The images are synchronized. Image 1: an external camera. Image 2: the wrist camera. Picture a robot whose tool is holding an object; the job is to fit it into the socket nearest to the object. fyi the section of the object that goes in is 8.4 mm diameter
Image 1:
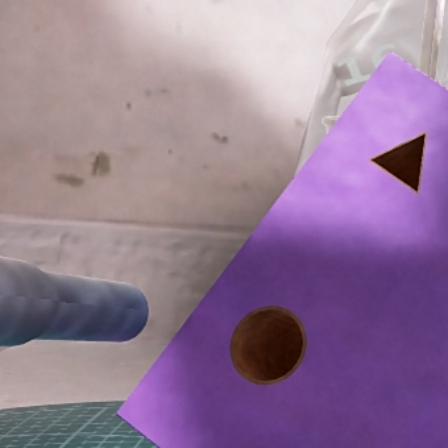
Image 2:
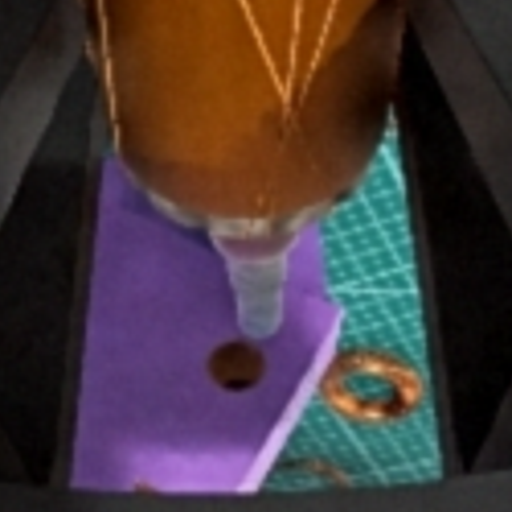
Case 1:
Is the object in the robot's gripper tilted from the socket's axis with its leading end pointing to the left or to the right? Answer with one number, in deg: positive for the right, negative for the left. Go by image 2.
1
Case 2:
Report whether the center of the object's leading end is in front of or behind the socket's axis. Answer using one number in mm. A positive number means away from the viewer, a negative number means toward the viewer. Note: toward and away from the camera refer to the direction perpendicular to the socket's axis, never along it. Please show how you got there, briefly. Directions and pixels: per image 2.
Image 2: leading end at [260, 323], socket at [236, 365]
Image 1: leading end at [126, 312], socket at [268, 345]
Let g be the gap along the axis, d the offset away from image 2's camera, and s the offset to the right in image 2
s ≈ 4.1 mm
In image 2 it looks 6.8 mm out along the axis: 0.27 g + 0.96 d - 0.04 s = 6.8
In image 1 it looks 14.6 mm out along the axis: 0.47 g - 0.2 d + 0.86 s = 14.6
Solving: g = 23.8 mm, d = 0.6 mm
Final answer: 0.6
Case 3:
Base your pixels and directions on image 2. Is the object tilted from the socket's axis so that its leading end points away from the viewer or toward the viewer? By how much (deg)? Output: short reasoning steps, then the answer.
Leading end at [260, 323]
50 mm back along its center line: [251, 152]
If it were straight, that would be at [258, 198]
The difference has a component of 47.6 px away from the viewer
At about 7.19 px/mm, that's 47.6 / 7.19 = 6.6 mm
Its tail end leans asin(6.6 / 50) = 8° that way, so its leading end points toward the viewer
Final answer: Toward, 8°
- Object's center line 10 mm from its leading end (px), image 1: [63, 307]
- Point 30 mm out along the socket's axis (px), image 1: [128, 299]
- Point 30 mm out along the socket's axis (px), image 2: [232, 315]
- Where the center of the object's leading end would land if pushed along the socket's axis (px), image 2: [260, 361]
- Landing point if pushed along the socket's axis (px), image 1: [237, 346]
